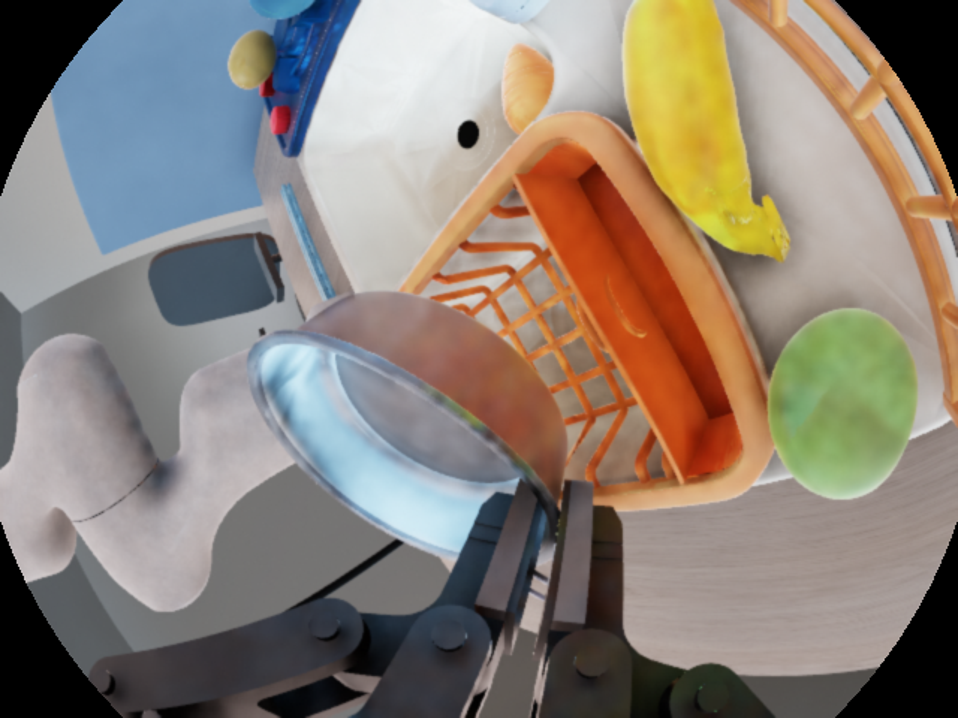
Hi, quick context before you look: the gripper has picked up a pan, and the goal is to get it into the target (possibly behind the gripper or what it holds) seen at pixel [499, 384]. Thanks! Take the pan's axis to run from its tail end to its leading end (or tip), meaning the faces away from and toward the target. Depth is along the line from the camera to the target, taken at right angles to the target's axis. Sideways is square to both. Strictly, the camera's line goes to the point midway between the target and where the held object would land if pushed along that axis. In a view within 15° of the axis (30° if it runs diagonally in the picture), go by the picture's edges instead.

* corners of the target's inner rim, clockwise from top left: (563, 119), (753, 473), (467, 503), (373, 337)
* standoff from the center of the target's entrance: 28 mm
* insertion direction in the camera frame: [0.68, -0.36, 0.64]
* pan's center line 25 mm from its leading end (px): (389, 472)
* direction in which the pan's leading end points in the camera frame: [0.38, -0.60, 0.70]
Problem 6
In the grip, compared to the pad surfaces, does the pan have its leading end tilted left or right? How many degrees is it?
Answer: right, 7°
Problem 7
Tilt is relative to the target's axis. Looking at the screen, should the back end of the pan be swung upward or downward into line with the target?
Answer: upward
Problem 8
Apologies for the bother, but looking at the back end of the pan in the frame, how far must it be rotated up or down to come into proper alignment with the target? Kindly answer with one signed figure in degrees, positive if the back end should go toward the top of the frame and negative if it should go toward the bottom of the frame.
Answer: +22°
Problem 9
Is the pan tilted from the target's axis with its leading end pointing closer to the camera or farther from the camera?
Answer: farther
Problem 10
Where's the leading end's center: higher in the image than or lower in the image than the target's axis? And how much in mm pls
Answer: higher, 4 mm
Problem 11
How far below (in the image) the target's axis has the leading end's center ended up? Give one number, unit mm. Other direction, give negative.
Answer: -4
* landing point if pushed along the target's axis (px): (490, 376)
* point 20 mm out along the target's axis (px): (459, 409)
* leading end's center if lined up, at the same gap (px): (440, 420)
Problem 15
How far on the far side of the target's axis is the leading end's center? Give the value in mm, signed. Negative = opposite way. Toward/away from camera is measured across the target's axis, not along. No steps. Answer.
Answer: 2
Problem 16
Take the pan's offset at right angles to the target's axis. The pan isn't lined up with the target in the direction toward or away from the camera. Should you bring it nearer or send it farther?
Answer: Nearer
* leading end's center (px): (430, 411)
